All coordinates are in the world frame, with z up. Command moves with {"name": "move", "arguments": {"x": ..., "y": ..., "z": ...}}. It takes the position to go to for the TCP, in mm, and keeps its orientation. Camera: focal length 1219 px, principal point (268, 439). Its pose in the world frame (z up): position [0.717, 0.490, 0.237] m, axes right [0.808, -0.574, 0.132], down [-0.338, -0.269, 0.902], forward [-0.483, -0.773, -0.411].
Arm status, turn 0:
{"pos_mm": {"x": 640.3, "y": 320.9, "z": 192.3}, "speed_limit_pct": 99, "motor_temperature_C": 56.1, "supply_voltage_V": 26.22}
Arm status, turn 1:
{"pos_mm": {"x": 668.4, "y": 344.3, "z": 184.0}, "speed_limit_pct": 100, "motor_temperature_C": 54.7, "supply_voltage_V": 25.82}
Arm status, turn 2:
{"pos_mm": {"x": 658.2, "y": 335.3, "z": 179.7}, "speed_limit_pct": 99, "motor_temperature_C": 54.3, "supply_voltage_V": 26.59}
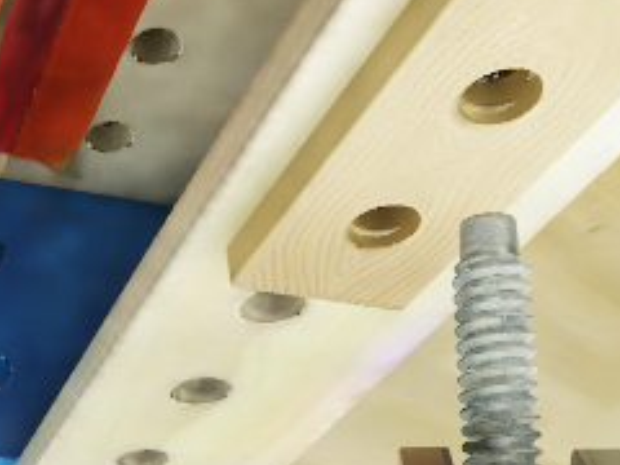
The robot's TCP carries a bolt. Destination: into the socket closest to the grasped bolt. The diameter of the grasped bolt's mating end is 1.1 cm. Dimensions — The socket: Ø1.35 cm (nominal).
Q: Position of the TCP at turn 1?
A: {"x": 668.4, "y": 344.3, "z": 184.0}
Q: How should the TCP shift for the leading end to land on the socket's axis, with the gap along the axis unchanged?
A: {"name": "move", "arguments": {"x": 662.4, "y": 327.0, "z": 179.7}}
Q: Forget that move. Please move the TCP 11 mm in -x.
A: {"name": "move", "arguments": {"x": 647.2, "y": 335.3, "z": 179.7}}
